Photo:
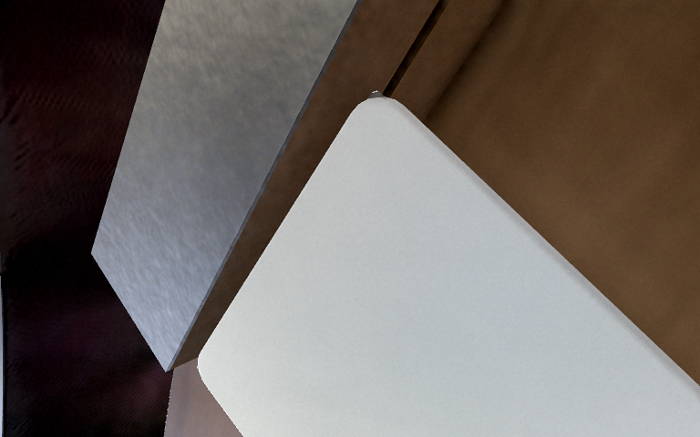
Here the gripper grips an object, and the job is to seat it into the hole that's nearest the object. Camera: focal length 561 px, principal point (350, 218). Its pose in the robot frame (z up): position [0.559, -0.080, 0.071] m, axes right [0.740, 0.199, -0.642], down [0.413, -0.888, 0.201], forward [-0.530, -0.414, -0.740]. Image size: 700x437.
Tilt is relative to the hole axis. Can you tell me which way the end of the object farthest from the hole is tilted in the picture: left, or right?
Right

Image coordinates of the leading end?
(266, 251)

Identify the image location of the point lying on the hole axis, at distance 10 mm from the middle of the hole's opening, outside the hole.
(396, 162)

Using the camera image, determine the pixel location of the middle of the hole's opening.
(365, 129)

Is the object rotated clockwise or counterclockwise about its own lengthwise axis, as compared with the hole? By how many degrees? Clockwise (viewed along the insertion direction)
clockwise, 3 degrees

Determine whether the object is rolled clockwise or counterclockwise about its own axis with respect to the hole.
clockwise

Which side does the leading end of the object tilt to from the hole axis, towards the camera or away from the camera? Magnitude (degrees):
towards, 4 degrees

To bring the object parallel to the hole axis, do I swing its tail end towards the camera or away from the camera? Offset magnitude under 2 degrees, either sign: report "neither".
towards

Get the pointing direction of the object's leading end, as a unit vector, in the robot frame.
[-0.92, 0.38, 0.07]

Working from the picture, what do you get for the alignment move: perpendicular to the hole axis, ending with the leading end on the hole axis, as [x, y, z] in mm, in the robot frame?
[7.6, 19.3, -23.4]

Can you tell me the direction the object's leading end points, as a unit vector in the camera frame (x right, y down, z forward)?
[-0.65, -0.70, 0.28]

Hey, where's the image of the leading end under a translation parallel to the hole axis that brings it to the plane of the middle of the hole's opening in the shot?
(241, 219)

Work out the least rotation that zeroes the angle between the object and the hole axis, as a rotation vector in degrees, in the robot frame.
[-1, -4, 1]

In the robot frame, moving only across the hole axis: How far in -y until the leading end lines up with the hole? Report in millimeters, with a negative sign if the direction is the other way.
-19
